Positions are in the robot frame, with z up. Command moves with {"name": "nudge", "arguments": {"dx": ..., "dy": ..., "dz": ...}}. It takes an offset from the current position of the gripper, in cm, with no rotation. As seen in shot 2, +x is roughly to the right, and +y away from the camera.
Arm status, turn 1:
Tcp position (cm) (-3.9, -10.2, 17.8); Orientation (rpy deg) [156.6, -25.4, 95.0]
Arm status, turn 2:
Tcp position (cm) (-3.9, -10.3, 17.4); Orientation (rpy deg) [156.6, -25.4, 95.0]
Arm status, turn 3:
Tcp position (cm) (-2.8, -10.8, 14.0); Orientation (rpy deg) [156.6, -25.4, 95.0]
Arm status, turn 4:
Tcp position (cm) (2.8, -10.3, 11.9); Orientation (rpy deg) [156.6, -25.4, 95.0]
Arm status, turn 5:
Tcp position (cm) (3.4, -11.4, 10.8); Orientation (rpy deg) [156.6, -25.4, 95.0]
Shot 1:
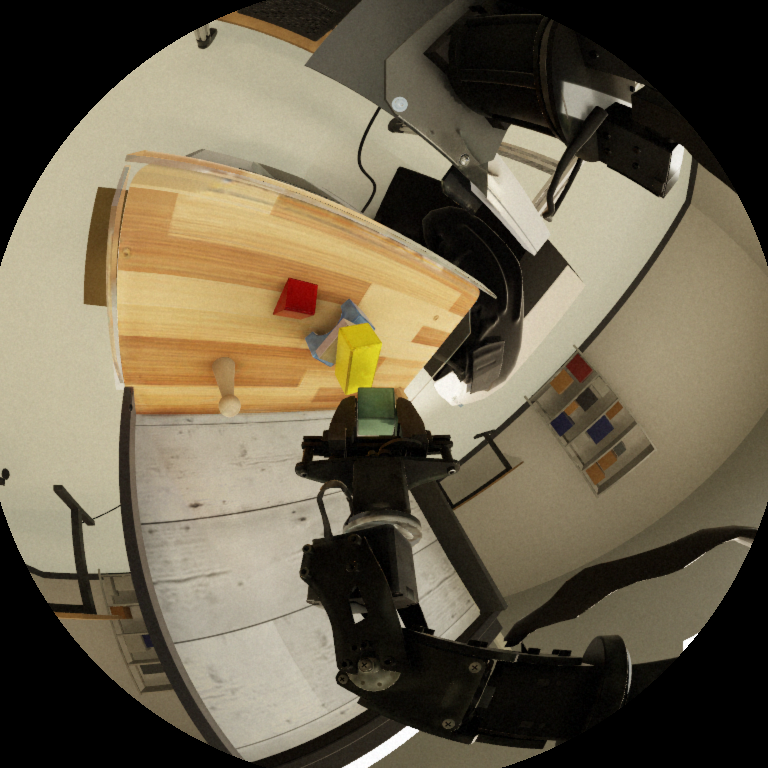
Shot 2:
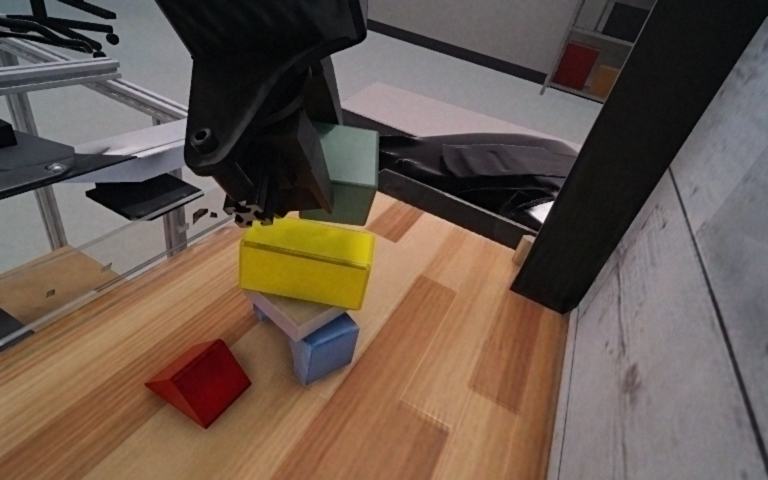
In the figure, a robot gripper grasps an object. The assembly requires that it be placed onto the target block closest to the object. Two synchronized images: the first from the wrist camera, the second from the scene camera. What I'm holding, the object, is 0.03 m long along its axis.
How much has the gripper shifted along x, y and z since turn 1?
(7.3, -1.2, -7.0)
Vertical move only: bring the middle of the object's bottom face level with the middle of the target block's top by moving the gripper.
{"name": "nudge", "arguments": {"dx": 0.0, "dy": 0.0, "dz": -2.4}}
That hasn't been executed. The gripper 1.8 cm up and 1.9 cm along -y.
{"name": "nudge", "arguments": {"dx": 0.0, "dy": -1.9, "dz": 1.8}}
